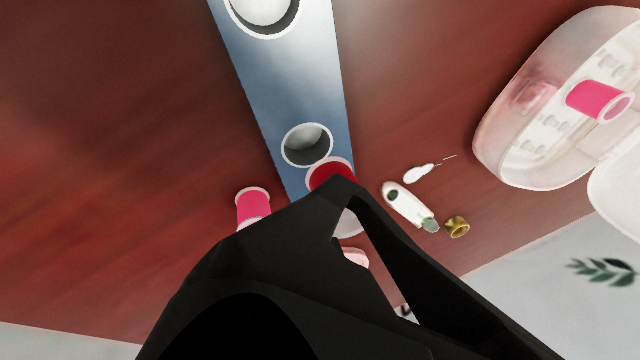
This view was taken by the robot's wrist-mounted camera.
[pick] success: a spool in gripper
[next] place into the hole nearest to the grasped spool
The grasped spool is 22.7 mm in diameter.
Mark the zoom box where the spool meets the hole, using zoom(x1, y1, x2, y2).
zoom(270, 70, 440, 240)
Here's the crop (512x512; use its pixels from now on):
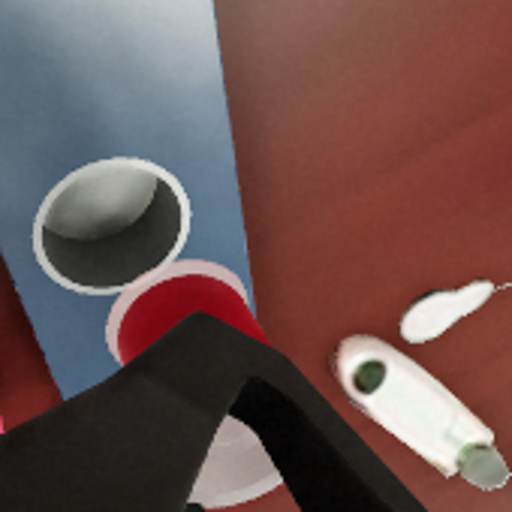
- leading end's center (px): (176, 318)
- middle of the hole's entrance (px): (113, 230)
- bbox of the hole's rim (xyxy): [42, 166, 182, 288]
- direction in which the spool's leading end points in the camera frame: [-0.27, -0.65, 0.72]
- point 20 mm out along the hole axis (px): (142, 301)
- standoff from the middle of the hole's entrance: 25.2 mm
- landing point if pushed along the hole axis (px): (135, 228)
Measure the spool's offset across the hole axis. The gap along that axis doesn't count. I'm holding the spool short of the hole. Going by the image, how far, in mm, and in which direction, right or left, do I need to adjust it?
3.7 mm, left
